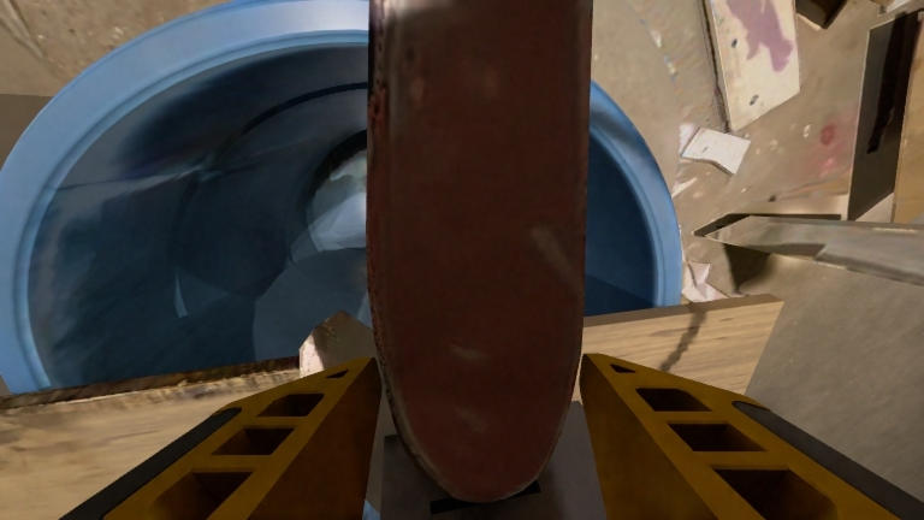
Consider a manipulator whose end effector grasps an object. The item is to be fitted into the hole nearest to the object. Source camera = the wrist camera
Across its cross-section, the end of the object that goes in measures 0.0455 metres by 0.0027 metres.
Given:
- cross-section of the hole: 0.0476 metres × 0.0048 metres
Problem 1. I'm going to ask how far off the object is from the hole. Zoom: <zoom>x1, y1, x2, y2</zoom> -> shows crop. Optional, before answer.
<zoom>230, 0, 750, 520</zoom>
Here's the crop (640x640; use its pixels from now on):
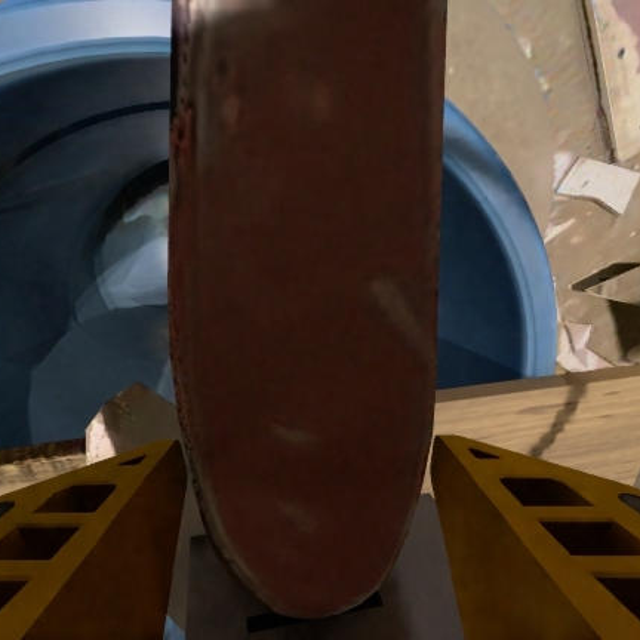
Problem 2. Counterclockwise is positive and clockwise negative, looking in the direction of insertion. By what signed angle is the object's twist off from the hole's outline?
-12°
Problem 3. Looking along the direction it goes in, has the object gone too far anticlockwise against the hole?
No
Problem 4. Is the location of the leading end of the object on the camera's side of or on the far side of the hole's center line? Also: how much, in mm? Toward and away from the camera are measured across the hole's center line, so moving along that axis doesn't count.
Camera's side, 1.9 mm
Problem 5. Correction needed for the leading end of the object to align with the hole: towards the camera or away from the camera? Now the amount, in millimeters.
Away, 1.9 mm
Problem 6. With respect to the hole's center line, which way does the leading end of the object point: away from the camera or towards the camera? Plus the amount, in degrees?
Away, 4°
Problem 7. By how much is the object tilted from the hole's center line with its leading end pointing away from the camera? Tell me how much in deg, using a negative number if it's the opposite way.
+4
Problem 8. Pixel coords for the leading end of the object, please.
(305, 614)
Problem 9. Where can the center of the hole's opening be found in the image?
(315, 611)
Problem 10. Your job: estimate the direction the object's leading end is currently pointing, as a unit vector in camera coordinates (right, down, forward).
[0.02, 0.88, 0.48]
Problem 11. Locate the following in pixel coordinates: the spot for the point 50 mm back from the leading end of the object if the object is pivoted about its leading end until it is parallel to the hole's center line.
(307, 510)
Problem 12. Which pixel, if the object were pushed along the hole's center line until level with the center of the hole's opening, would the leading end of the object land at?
(305, 616)
